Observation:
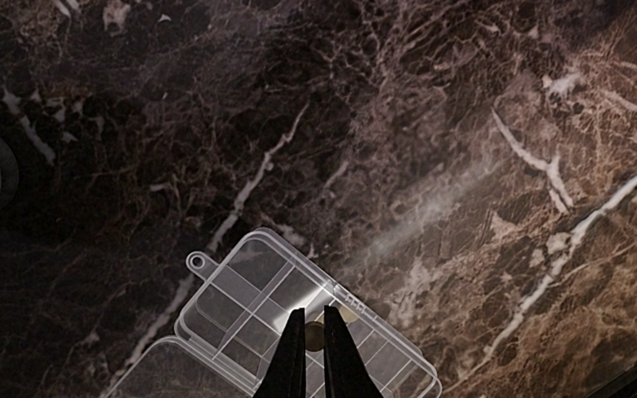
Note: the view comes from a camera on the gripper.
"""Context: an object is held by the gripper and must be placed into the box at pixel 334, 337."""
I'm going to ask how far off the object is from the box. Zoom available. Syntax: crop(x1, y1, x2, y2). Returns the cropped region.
crop(220, 218, 400, 398)
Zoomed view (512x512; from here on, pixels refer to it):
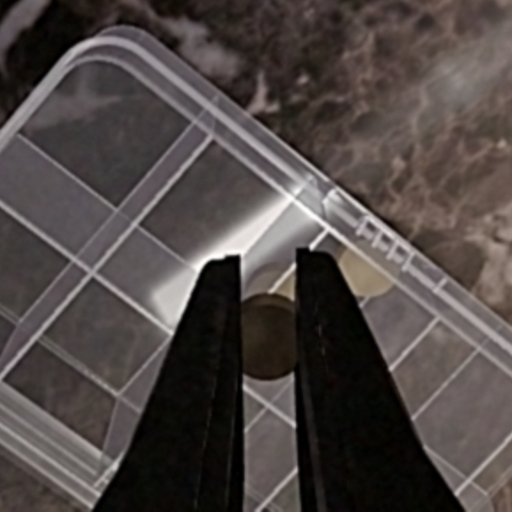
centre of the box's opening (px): (324, 338)
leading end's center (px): (267, 322)
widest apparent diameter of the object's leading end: 78 px
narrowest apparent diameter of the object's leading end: 72 px
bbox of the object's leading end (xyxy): [228, 286, 306, 358]
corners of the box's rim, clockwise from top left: (329, 230), (436, 316), (319, 441), (211, 360)
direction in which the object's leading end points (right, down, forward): [-0.03, -0.11, 0.99]
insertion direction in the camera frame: [-0.03, -0.12, 0.99]
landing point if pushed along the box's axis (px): (266, 282)
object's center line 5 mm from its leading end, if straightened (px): (267, 347)
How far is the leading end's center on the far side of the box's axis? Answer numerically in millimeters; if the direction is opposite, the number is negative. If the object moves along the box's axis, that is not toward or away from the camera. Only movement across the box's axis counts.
-11.0
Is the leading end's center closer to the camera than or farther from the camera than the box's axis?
closer
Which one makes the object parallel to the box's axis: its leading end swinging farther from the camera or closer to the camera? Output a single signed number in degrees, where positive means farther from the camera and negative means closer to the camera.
-1
